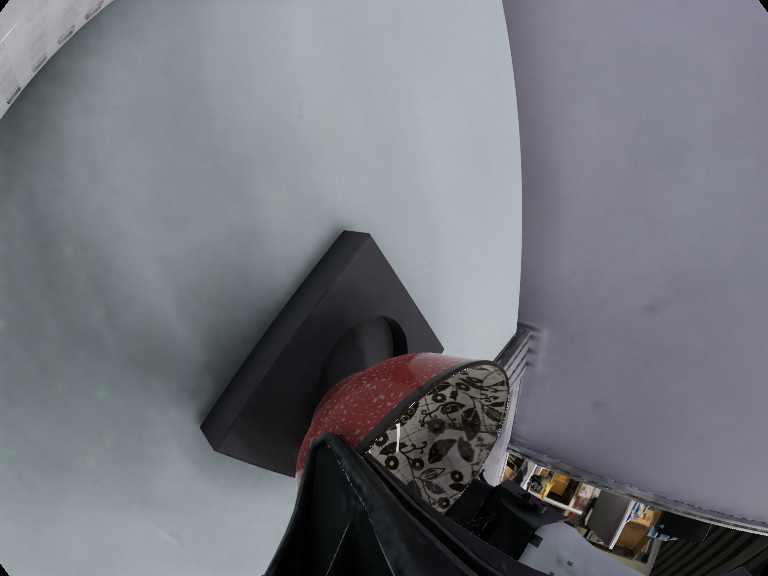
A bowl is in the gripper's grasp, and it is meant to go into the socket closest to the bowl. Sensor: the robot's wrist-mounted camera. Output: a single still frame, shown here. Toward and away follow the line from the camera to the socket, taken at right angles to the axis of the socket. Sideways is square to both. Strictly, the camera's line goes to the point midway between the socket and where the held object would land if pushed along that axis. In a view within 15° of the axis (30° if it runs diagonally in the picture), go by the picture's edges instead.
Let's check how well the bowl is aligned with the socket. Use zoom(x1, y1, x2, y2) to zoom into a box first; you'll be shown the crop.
zoom(80, 196, 460, 576)
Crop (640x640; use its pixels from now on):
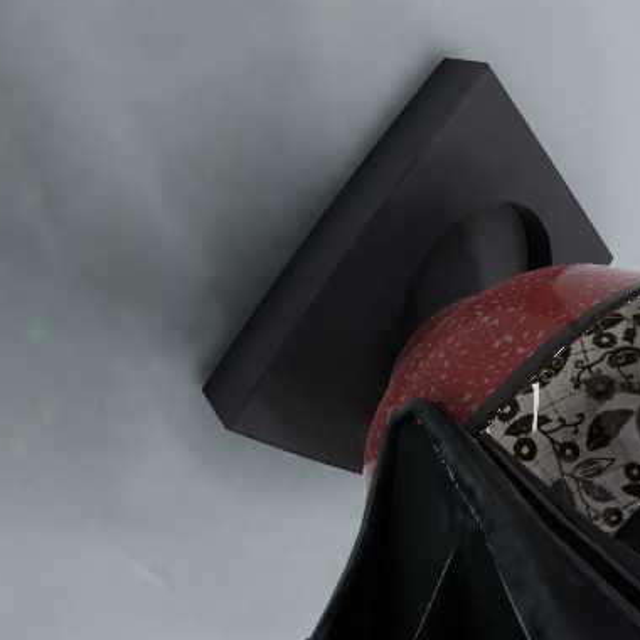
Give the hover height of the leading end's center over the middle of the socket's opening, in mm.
11
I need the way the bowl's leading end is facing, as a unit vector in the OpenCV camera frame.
[-0.64, -0.28, 0.71]
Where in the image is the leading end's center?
(459, 365)
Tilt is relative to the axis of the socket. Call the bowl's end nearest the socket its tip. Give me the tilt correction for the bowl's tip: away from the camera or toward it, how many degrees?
Toward the camera, 2.2°
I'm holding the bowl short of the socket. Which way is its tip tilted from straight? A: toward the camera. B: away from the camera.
B
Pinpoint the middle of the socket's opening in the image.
(484, 303)
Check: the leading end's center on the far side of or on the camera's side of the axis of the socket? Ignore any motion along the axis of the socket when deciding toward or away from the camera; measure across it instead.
camera's side
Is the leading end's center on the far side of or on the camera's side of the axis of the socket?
camera's side
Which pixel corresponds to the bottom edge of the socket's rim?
(430, 393)
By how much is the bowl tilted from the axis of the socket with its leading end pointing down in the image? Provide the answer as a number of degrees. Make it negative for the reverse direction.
-7.5
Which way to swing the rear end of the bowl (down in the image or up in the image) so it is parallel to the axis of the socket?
up
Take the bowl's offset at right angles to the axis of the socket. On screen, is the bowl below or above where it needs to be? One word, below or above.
below
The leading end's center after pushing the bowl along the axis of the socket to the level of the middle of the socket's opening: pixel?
(438, 351)
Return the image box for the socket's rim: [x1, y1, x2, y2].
[398, 201, 551, 396]
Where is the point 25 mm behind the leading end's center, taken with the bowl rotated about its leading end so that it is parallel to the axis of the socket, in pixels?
(518, 401)
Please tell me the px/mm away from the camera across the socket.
1.8
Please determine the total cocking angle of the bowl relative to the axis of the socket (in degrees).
7.9
